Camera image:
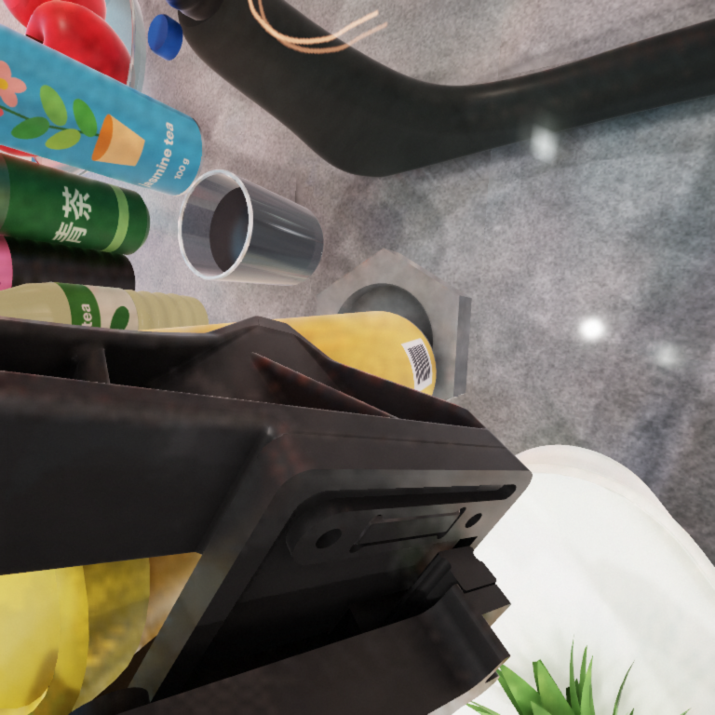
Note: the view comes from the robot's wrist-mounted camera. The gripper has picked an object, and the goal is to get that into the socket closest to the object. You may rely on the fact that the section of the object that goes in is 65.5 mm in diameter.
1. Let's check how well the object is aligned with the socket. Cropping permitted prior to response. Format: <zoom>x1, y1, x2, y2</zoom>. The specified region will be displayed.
<zoom>250, 230, 570, 550</zoom>
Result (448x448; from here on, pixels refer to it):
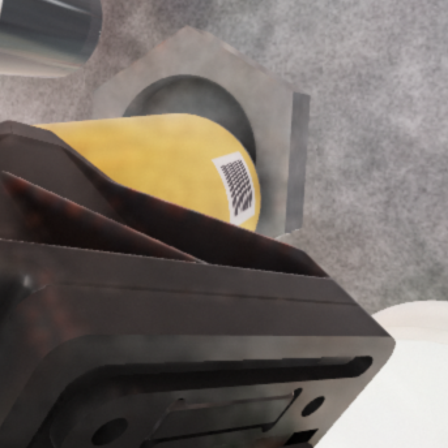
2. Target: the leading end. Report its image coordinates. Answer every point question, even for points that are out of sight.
(181, 194)
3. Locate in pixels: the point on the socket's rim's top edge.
(173, 75)
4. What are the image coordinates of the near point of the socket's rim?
(255, 148)
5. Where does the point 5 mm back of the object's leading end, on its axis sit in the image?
(177, 196)
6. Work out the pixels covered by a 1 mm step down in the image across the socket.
2.4
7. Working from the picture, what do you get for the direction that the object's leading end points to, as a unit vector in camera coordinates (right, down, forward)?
[0.41, -0.12, 0.91]
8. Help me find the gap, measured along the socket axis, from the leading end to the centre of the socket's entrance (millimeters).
5.6 mm
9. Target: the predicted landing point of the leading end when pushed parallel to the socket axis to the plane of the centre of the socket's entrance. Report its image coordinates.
(188, 194)
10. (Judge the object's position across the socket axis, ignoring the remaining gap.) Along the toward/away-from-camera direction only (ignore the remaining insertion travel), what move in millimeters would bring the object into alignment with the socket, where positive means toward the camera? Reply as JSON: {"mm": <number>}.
{"mm": -2.5}
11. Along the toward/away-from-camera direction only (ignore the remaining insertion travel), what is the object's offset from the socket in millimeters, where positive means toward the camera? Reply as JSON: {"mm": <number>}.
{"mm": 2.5}
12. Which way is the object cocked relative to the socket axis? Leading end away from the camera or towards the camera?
Away
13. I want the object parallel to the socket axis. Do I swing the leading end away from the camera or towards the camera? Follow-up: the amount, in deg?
Towards, 7°
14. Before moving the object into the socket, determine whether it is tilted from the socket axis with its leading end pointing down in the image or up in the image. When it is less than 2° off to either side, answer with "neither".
Up
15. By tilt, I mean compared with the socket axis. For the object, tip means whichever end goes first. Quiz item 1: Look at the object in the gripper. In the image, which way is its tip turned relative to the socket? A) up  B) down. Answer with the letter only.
A
